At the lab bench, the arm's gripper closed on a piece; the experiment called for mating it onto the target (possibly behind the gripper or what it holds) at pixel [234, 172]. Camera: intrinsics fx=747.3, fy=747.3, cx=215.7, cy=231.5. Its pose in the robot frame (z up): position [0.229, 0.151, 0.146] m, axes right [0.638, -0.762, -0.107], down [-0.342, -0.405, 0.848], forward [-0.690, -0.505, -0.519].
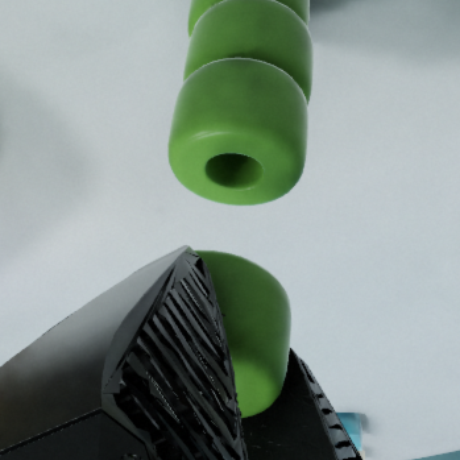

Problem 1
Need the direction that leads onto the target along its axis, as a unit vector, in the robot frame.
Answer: [0.00, 0.00, -1.00]
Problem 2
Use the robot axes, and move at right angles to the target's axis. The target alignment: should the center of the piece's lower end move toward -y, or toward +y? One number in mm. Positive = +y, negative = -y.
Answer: -0.4
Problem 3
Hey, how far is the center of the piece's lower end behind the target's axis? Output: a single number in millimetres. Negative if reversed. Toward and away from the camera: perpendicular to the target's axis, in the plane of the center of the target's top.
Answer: 0.4
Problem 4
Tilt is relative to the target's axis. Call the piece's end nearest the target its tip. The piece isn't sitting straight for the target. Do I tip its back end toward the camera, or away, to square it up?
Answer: Away
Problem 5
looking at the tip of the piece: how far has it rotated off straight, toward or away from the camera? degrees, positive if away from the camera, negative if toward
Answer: +8°
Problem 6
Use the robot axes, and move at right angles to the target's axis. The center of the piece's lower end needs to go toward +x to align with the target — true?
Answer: Yes
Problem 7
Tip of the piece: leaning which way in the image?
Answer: Right
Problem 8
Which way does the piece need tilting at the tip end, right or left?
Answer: Left
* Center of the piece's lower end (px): (216, 291)
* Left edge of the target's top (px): (169, 164)
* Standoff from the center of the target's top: 26.5 mm
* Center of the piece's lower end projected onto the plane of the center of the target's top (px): (230, 173)
